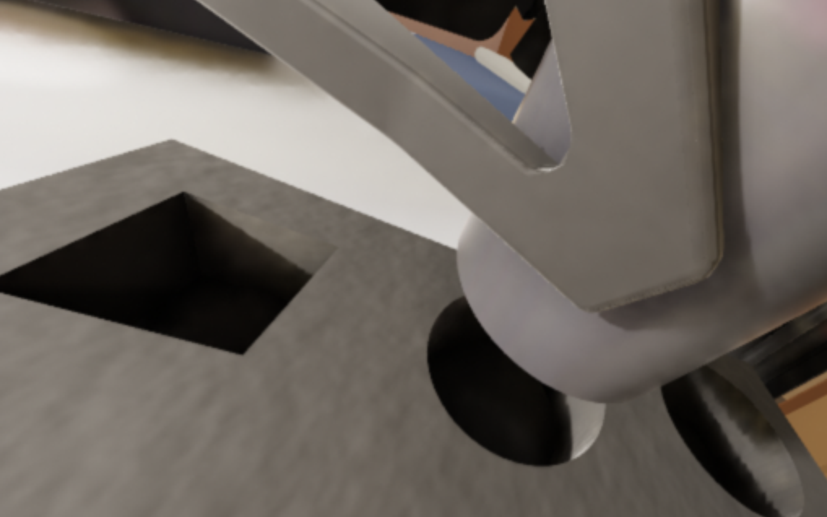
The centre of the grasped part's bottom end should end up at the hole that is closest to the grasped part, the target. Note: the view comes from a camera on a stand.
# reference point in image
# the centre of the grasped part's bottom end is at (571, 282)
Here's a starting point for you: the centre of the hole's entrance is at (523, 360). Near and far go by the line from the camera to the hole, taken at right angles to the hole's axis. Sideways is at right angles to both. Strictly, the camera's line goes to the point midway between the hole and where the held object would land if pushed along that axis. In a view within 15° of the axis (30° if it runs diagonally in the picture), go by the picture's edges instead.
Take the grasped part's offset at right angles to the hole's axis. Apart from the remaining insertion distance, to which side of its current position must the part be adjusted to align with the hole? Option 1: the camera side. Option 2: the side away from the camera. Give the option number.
2
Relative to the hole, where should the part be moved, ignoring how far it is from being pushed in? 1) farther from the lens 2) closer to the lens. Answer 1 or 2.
1
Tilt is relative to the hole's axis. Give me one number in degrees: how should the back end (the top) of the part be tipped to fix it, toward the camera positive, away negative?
-6°
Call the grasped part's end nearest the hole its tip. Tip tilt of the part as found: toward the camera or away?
As found, the tip is tilted 6° away from the camera.
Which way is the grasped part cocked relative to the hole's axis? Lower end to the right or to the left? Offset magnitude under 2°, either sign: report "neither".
Left
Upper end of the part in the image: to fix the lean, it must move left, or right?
left
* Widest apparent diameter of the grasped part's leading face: 249 px
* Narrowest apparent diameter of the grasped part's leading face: 152 px
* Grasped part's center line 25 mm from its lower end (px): (651, 196)
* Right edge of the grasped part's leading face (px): (665, 363)
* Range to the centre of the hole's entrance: 9.3 cm
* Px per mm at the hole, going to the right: 3.5
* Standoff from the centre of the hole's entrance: 31.5 mm
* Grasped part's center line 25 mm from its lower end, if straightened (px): (643, 186)
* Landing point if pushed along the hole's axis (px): (514, 359)
